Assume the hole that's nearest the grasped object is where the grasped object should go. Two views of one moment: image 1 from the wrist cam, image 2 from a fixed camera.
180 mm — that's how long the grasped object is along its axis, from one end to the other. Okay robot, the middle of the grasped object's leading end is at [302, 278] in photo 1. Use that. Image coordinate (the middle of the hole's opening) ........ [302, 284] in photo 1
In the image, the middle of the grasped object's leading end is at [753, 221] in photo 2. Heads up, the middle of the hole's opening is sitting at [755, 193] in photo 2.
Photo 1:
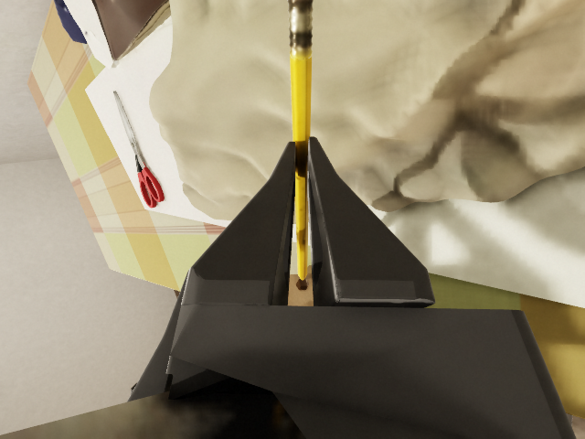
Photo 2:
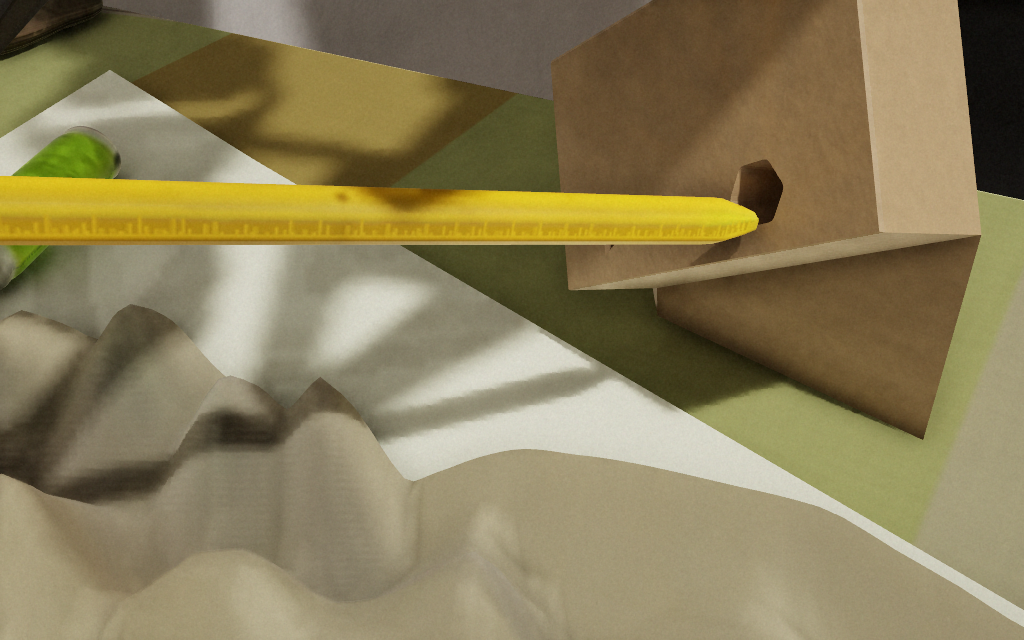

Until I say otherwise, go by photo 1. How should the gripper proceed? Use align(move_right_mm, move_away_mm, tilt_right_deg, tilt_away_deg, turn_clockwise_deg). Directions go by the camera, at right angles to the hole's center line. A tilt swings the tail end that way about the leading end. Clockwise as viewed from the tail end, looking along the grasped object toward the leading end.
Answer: align(-1.2, -4.5, -6, 2, 0)

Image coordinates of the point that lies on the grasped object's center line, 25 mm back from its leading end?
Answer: [302, 262]

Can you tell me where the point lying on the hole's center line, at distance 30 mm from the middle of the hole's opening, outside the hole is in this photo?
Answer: [298, 265]

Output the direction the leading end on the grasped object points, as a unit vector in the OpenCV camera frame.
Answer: [0.04, 0.66, 0.75]

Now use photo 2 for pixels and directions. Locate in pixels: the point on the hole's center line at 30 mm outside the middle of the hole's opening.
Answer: [614, 185]

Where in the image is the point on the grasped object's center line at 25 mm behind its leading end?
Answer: [626, 219]

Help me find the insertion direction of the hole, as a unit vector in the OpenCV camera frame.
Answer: [0.84, -0.04, 0.53]

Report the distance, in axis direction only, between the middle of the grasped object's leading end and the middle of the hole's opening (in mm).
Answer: 0.9

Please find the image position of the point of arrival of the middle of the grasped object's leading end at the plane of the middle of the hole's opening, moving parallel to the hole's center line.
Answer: [757, 221]

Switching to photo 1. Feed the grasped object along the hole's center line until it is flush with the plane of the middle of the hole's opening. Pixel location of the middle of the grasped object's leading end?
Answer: [302, 279]

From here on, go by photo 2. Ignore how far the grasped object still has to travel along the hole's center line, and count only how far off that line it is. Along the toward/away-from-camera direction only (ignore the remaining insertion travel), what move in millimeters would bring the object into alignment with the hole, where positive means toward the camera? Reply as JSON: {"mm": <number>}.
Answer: {"mm": -0.7}

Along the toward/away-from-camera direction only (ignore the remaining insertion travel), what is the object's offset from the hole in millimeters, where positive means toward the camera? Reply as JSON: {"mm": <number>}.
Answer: {"mm": 0.7}
